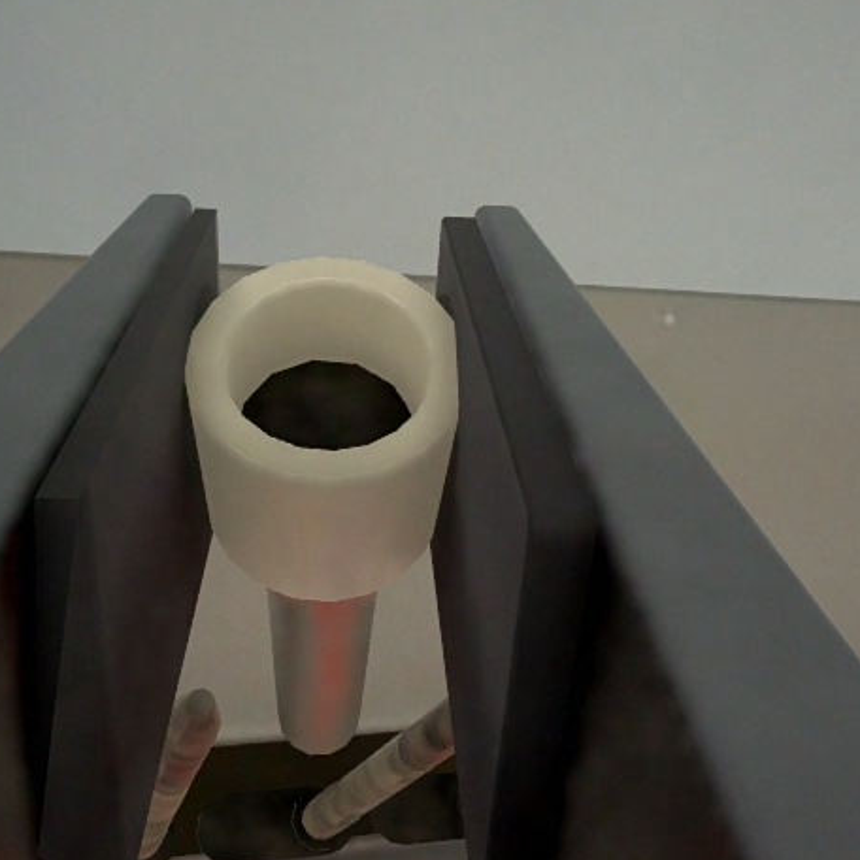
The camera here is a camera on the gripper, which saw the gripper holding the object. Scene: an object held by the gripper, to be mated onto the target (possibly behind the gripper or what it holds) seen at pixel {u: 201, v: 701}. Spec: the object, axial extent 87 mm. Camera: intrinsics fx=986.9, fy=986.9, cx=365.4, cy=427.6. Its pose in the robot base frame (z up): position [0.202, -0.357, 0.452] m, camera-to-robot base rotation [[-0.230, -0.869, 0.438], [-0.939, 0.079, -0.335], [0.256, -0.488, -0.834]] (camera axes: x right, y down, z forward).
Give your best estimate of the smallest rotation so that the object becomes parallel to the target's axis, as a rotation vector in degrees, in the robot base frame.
[11, -6, 0]

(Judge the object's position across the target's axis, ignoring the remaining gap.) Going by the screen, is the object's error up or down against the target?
The error is down on the screen.

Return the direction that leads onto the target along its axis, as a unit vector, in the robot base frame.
[0.00, 0.00, -1.00]

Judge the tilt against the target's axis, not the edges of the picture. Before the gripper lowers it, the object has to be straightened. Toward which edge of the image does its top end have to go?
Right

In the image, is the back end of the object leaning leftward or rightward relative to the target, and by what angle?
Leftward, 12°

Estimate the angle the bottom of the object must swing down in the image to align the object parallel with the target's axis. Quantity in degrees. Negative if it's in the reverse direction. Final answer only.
-3

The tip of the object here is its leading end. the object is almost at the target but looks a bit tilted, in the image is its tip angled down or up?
its tip is angled down.

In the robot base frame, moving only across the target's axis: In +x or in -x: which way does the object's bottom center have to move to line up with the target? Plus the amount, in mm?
5.8 mm +x

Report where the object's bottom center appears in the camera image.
(319, 713)

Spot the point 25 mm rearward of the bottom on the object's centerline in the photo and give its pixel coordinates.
(320, 653)

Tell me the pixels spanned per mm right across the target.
6.7

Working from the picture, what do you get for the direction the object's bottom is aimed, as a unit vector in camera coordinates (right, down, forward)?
[-0.05, 0.55, 0.83]

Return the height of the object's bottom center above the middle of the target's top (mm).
4.9

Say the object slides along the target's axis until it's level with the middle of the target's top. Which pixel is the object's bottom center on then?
(312, 721)
